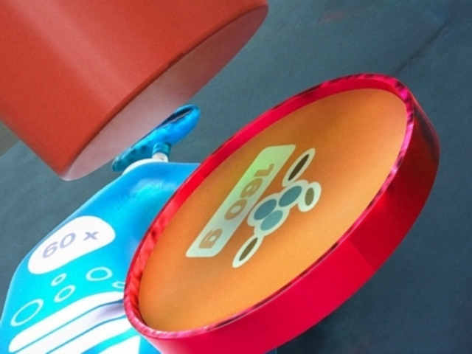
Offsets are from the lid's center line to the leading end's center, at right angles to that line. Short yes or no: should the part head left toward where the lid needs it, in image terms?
No
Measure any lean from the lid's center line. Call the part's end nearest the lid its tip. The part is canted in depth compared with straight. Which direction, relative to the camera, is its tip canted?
Toward the camera
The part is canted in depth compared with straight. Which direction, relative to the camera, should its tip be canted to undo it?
Away from the camera
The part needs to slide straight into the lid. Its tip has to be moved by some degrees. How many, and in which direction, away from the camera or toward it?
29 degrees, away from the camera.
